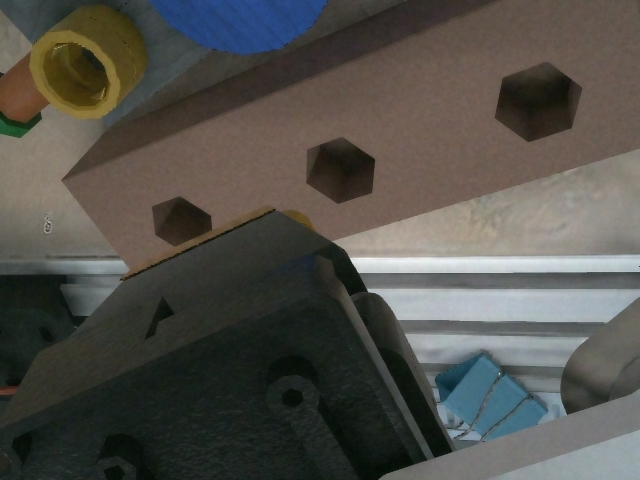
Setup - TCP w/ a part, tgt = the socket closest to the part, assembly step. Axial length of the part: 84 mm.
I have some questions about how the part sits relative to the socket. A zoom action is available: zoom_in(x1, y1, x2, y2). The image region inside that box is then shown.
zoom_in(200, 50, 460, 310)
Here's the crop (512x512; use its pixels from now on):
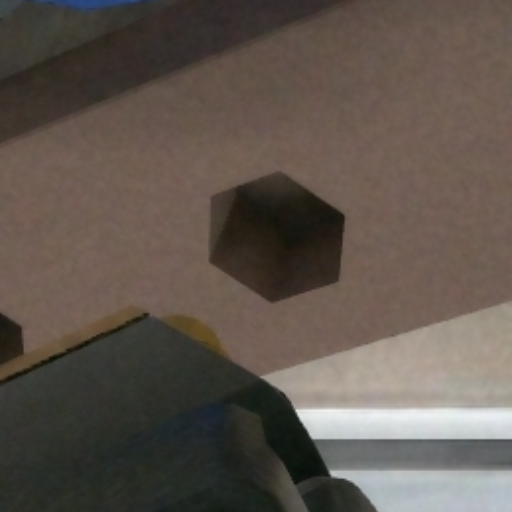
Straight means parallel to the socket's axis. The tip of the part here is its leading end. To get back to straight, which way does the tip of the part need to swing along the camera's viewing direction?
Toward the camera
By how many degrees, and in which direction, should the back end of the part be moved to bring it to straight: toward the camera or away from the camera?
14°, away from the camera
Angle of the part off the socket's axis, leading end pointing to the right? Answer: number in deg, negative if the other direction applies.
-7
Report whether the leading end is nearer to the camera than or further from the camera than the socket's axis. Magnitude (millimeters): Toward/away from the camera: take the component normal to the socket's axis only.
Nearer, 3.0 mm
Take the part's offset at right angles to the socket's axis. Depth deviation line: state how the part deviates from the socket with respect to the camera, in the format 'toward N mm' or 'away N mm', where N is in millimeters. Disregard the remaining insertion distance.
toward 3.0 mm
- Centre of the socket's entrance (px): (275,239)
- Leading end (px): (177,352)
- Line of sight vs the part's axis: 25°
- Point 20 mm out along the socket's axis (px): (255,297)
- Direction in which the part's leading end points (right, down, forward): [0.01, -0.43, 0.90]
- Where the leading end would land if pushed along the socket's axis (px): (236,209)
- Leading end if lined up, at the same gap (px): (223,385)
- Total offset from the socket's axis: 9.4 mm
